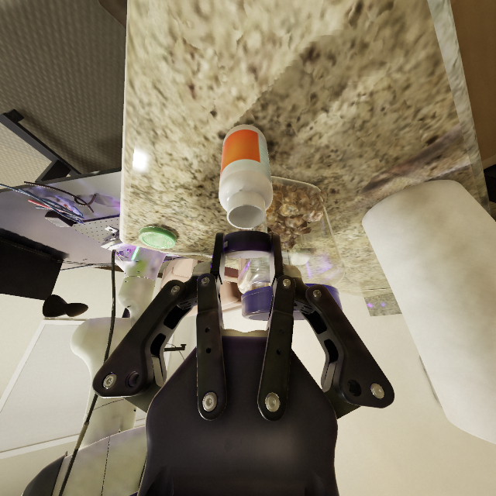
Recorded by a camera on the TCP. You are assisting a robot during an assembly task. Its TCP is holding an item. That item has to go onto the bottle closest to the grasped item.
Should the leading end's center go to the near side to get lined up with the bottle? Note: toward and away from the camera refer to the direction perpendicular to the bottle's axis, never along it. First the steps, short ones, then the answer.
Leading end at (247, 237), bottle at (246, 217)
Gap along the axis ≈ 17.0 mm
Pushed straight on, it lands at (246, 221)
Its miss has a component of 3.6 px to the far side
Scale that way ≈ 0.71 px/mm
Offset = 3.6 / 0.71 = 5.1 mm
Final answer: yes
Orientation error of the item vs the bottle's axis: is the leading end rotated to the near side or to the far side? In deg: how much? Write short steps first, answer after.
Leading end at (247, 237)
10 mm back along its center line: (247, 249)
If it were straight, that would be at (247, 248)
The difference has a component of 1.6 px to the far side
At about 0.57 px/mm, that's 1.6 / 0.57 = 2.8 mm
Its rear end leans asin(2.8 / 10) = 16° that way, so its leading end points to the near side
Final answer: near side, 16 deg
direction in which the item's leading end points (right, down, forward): [-0.02, -0.98, 0.22]
